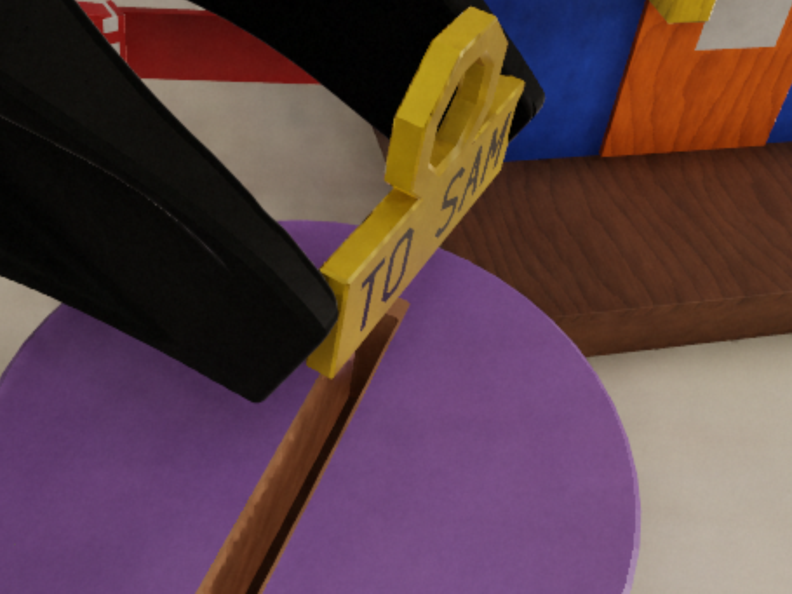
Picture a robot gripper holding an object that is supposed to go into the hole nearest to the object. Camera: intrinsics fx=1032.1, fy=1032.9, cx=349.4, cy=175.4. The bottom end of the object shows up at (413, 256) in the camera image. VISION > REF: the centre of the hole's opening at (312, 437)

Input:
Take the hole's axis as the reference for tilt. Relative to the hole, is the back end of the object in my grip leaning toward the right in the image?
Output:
Yes

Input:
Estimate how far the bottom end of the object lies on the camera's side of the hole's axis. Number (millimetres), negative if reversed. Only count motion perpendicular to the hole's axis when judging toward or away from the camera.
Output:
-17.4

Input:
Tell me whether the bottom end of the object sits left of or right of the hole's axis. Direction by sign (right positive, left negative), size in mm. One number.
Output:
10.2

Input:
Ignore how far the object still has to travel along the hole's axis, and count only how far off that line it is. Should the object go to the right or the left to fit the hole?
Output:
It should go to the left.

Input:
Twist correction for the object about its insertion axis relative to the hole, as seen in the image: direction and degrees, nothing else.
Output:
counterclockwise 8°

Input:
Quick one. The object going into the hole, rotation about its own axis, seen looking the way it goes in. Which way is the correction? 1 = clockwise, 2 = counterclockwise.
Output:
2

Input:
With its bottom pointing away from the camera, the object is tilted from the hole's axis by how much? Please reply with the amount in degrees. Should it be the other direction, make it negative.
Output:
0
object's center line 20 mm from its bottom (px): (439, 143)
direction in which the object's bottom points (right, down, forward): [-0.12, 0.76, 0.64]
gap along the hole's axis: 19.9 mm
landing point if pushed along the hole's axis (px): (397, 352)
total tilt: 2 degrees
